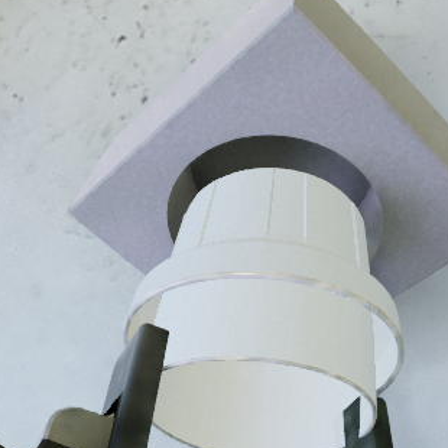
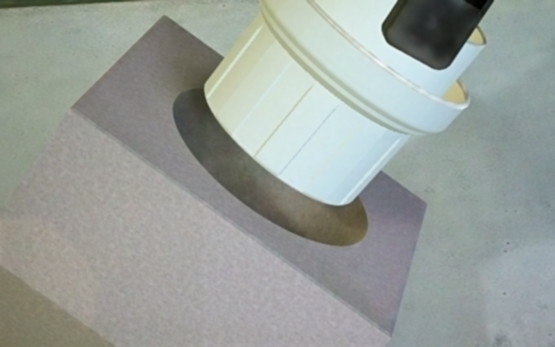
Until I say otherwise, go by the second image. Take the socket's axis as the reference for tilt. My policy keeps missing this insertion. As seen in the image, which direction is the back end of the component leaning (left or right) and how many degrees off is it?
Right, 3 degrees
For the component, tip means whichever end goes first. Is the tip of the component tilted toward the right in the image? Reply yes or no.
no
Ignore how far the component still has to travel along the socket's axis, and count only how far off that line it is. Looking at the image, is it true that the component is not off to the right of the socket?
Yes
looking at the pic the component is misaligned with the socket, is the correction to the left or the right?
to the right
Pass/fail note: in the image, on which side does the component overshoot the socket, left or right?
Left
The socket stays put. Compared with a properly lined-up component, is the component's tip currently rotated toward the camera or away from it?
The tip is rotated 5° toward the camera.
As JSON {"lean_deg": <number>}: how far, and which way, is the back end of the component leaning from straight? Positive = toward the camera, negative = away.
{"lean_deg": -5}
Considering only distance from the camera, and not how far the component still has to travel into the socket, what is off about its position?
It is too close to the camera
